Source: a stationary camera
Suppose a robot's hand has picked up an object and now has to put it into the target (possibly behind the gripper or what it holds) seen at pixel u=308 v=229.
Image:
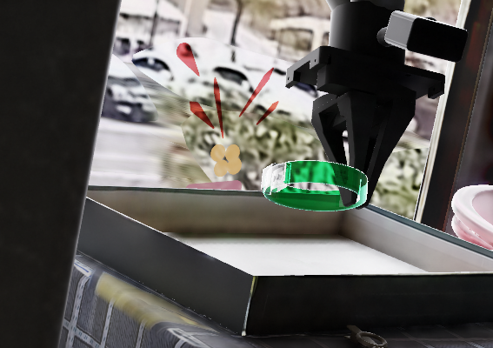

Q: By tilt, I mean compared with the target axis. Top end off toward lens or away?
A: away

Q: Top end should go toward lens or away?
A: toward

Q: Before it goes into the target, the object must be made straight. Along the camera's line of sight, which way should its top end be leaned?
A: Toward the camera

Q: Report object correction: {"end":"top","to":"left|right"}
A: {"end":"top","to":"right"}
